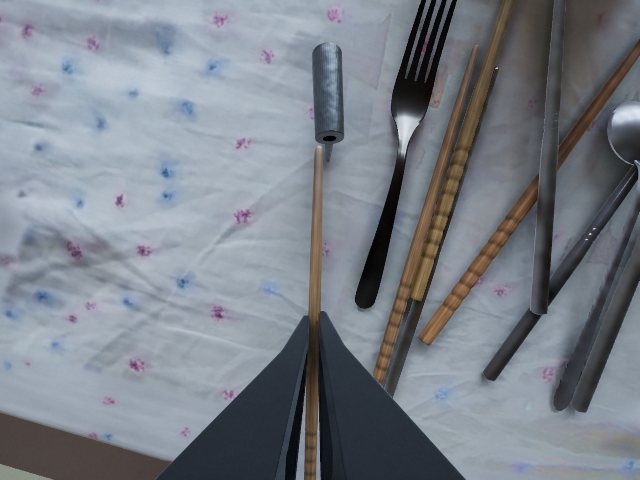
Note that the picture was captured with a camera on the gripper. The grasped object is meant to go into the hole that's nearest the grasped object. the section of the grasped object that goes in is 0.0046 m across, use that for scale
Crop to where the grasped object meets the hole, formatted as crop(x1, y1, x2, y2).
crop(270, 100, 370, 200)
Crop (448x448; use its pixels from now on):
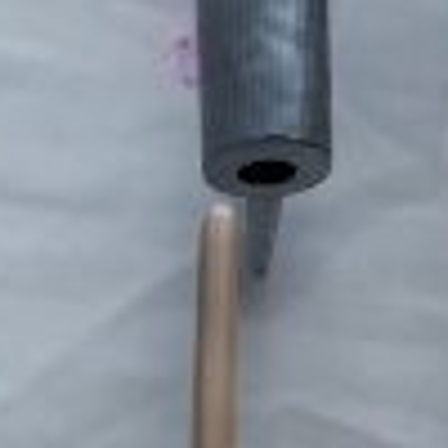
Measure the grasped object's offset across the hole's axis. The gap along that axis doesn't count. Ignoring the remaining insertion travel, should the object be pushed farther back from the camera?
Yes.
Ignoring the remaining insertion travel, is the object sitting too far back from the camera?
No.
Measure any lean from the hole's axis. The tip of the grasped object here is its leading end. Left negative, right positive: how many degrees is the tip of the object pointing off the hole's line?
4°
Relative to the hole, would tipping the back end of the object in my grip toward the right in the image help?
Yes
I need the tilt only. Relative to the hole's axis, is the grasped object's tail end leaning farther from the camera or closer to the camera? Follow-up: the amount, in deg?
Farther, 4°
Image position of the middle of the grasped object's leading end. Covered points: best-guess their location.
(219, 208)
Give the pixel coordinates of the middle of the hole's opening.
(267, 172)
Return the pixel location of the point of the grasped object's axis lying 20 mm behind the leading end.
(213, 415)
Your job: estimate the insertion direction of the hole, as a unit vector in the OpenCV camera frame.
[-0.04, -1.00, -0.08]
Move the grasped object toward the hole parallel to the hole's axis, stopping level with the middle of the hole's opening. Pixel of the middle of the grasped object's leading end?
(217, 153)
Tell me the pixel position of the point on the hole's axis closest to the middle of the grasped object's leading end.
(269, 224)
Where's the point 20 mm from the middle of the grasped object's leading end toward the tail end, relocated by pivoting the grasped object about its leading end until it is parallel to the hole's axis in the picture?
(227, 413)
